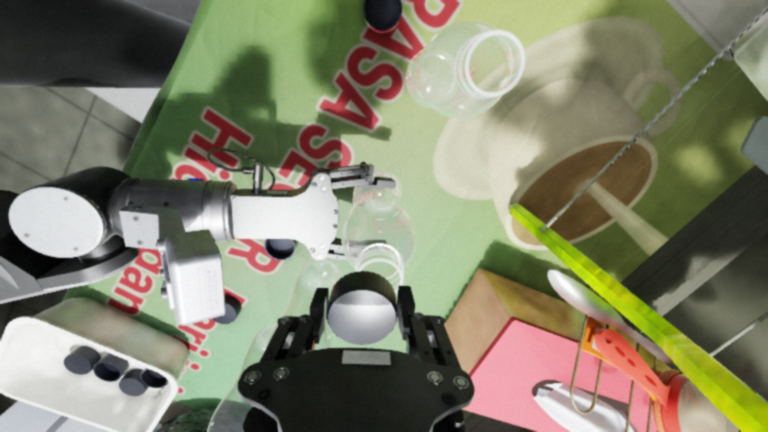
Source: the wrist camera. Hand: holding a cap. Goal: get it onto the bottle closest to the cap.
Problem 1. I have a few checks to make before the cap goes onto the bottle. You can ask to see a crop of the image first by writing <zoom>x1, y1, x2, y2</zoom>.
<zoom>300, 220, 430, 350</zoom>
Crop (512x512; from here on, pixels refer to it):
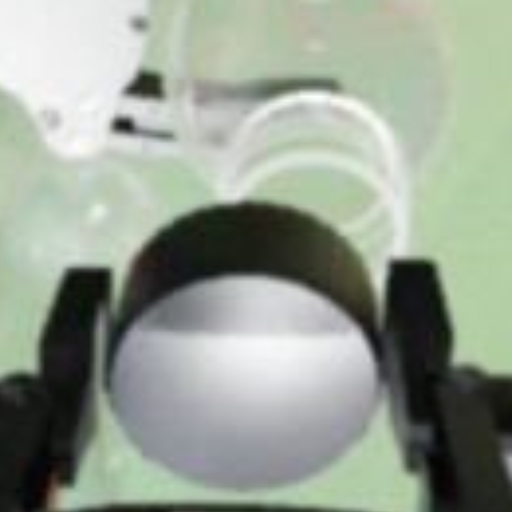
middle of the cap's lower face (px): [248, 311]
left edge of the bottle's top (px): [217, 237]
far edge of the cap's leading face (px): [247, 415]
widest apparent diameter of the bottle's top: 191 px
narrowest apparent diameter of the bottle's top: 164 px
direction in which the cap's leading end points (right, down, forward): [-0.03, -0.37, 0.93]
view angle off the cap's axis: 36°
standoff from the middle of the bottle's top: 24 mm
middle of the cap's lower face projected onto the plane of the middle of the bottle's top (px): [253, 229]
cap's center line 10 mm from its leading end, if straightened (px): [246, 352]
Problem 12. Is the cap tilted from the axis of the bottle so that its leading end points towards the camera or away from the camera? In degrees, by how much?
1° towards
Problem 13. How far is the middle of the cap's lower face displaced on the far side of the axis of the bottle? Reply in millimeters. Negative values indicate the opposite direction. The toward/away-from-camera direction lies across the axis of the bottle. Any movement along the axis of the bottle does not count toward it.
-2
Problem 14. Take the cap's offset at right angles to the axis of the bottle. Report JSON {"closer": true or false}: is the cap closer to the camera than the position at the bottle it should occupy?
{"closer": true}
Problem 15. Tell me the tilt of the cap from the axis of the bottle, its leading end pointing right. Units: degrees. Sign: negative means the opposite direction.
0
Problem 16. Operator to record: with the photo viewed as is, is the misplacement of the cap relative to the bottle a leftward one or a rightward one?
Leftward
